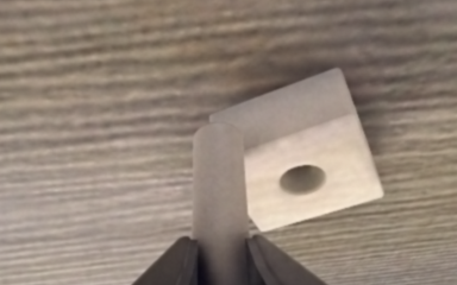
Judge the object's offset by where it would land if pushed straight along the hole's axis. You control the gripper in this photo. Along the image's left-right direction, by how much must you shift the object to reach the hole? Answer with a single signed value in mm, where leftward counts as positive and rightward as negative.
-15 mm
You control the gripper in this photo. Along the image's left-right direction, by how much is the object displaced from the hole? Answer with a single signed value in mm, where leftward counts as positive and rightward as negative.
+15 mm
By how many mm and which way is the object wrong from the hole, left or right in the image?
15 mm left
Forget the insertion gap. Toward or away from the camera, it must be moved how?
Away from the camera
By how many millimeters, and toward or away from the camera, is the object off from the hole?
20 mm toward the camera.
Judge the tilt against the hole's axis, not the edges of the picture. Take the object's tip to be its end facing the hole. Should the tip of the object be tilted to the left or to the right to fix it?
The tip should be tilted to the left.
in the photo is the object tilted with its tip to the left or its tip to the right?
right
